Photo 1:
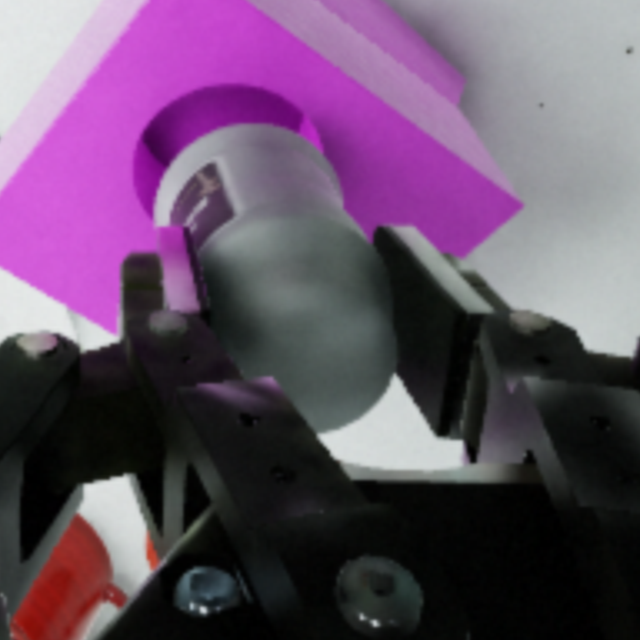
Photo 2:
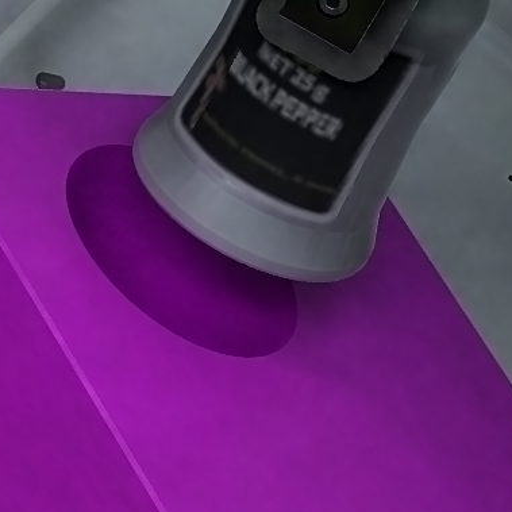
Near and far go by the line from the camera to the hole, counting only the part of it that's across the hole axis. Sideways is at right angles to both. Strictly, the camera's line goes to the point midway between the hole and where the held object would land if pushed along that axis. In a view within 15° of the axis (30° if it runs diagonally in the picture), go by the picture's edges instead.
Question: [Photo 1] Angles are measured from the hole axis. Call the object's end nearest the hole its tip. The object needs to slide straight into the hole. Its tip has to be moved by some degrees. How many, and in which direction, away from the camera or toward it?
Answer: 10 degrees, toward the camera.
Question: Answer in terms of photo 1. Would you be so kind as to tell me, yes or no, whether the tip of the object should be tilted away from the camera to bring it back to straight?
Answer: No
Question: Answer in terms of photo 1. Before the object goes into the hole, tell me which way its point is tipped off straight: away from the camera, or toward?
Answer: Away
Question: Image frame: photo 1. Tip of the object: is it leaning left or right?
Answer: Left.
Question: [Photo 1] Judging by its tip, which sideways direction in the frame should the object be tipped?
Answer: Right
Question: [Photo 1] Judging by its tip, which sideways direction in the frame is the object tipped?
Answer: Left
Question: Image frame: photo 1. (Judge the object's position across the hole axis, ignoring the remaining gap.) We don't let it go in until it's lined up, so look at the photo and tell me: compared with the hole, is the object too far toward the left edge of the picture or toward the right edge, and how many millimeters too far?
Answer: Toward the right edge, 3 mm
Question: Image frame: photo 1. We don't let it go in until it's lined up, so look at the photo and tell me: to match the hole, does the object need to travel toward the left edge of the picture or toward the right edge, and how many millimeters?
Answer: Toward the left edge, 3 mm
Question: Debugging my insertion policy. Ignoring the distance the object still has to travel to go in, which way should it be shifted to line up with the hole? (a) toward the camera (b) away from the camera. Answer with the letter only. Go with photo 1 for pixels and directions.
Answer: a
